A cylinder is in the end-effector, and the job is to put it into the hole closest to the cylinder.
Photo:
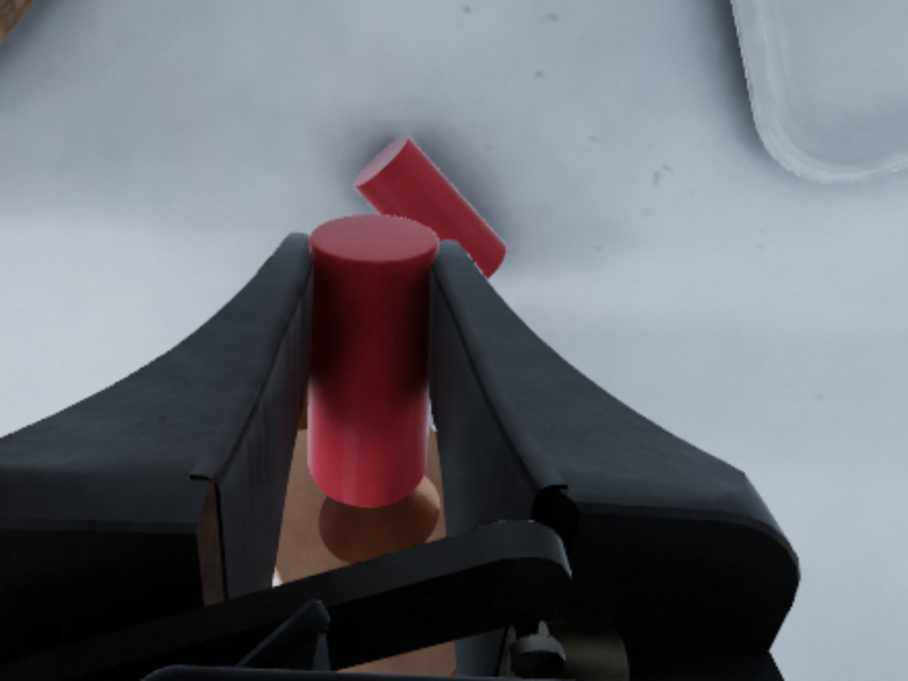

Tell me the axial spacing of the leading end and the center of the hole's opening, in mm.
14.1

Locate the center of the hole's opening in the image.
(379,510)

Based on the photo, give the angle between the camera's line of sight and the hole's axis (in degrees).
46

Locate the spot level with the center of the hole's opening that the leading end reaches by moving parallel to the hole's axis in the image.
(378,517)

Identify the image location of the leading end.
(367,460)

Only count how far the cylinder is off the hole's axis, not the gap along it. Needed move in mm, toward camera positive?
-1.7 mm

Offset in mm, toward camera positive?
1.7 mm

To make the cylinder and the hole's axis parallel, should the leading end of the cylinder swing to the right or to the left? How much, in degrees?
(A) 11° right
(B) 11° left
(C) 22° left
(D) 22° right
A

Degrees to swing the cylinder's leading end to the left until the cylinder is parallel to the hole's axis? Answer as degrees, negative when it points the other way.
-11

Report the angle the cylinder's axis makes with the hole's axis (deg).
11
